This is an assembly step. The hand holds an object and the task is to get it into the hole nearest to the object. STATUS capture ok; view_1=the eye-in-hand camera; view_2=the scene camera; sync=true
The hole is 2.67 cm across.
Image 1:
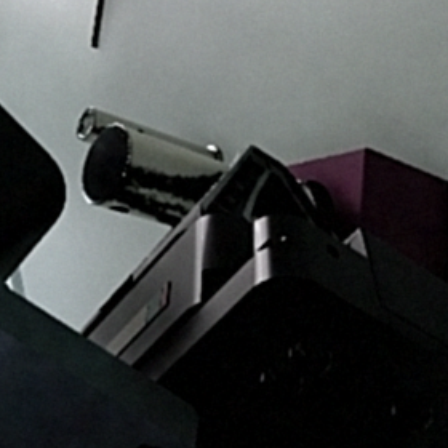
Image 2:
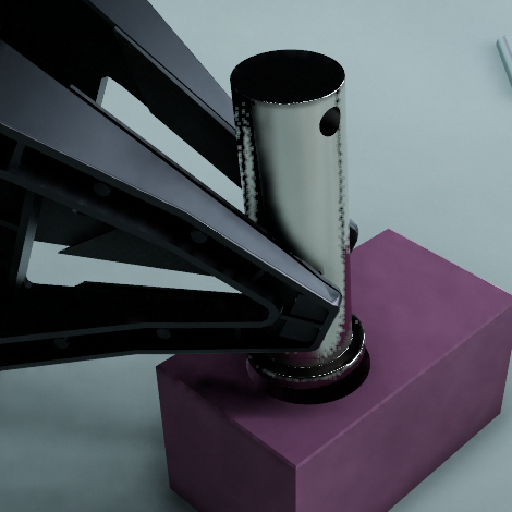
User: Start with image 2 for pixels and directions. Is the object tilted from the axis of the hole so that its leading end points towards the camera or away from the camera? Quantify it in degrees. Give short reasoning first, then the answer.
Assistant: Leading end at [306, 347]
50 mm back along its center line: [292, 147]
If it were straight, that would be at [307, 141]
The difference has a component of 5.7 px towards the camera
At about 2.71 px/mm, that's 5.7 / 2.71 = 2.1 mm
Its tail end leans asin(2.1 / 50) = 2° that way, so its leading end points away from the camera
=> away, 2 degrees
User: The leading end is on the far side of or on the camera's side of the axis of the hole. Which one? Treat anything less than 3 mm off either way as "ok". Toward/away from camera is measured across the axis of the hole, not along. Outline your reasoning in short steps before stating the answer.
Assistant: Image 2: leading end at [306, 347], hole at [309, 361]
Image 1: leading end at [291, 223], hole at [301, 224]
Let g be the gap along the axis, d the offset away from image 2's camera, and s the offset to the right in image 2
s ≈ -0.6 mm
In image 2 it looks 3.0 mm out along the axis: 0.75 g + 0.67 d = 3.0
In image 1 it looks 0.6 mm across the axis (down is positive): 0.88 d - 0.48 s = 0.6
Solving: g = 3.7 mm, d = 0.4 mm
=> ok
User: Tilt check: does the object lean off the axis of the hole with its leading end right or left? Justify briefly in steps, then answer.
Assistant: Leading end at [306, 347]
50 mm back along its center line: [292, 147]
If it were straight, that would be at [307, 141]
The difference has a component of 14.9 px left
At about 5.52 px/mm, that's 14.9 / 5.52 = 2.7 mm
Its tail end leans asin(2.7 / 50) = 3° that way, so its leading end points right
=> right
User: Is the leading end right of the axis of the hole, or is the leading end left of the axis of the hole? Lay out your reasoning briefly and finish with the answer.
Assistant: Leading end at [306, 347], hole at [309, 361]
Gap along the axis ≈ 3.7 mm
Pushed straight in, it lands at [306, 360]
Its miss has a component of 2.8 px left
Scale that way ≈ 4.64 px/mm
Offset = 2.8 / 4.64 = 0.6 mm
=> left
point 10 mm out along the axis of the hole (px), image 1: [275, 216]
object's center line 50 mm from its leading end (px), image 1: [153, 179]
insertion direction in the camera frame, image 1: [0.77, 0.29, 0.57]
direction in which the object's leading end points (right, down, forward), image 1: [0.72, 0.29, 0.62]
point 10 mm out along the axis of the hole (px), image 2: [309, 325]
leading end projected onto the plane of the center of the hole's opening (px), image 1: [301, 226]
